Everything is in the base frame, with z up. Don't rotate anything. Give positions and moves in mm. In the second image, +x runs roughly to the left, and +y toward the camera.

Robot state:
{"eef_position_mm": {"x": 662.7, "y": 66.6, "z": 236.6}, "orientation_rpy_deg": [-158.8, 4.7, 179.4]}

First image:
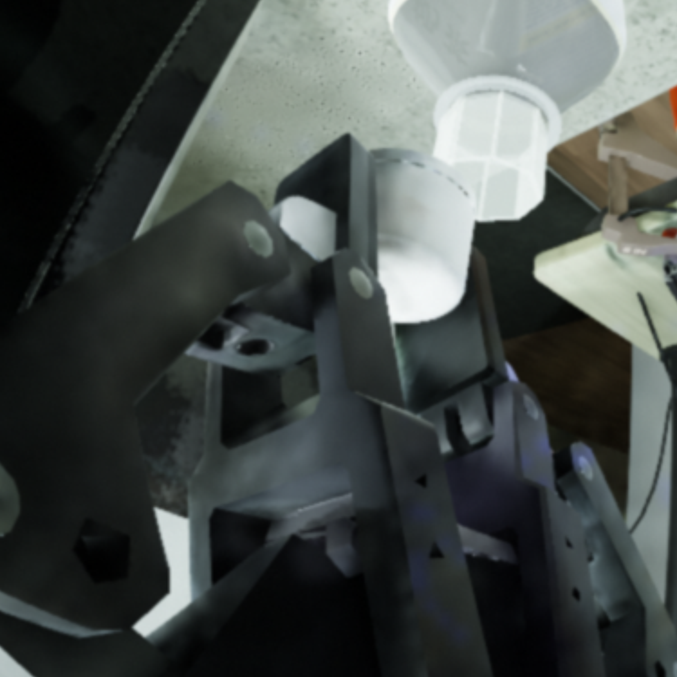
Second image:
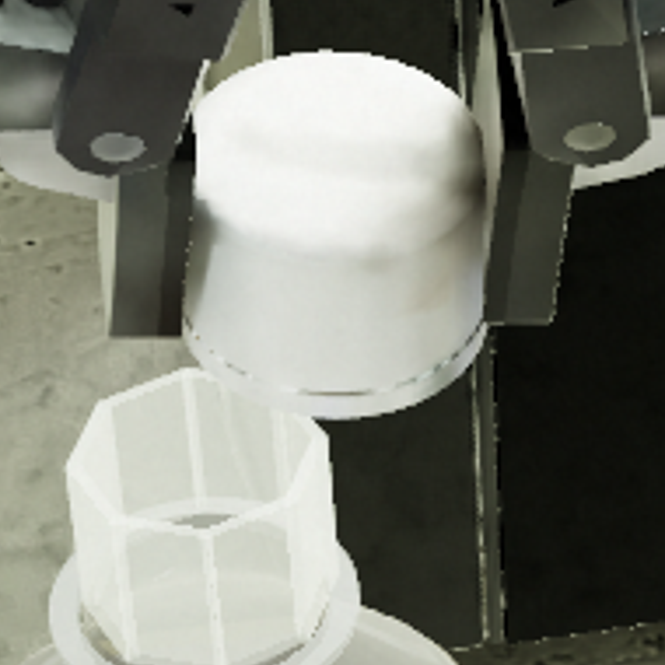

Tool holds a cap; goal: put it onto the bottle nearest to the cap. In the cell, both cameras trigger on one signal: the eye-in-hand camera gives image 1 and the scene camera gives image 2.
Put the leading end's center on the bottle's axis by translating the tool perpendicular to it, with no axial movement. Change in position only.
{"x": 15.0, "y": 9.1, "z": 0.0}
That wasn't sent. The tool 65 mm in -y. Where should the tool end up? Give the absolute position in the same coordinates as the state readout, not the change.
{"x": 662.7, "y": 1.6, "z": 236.6}
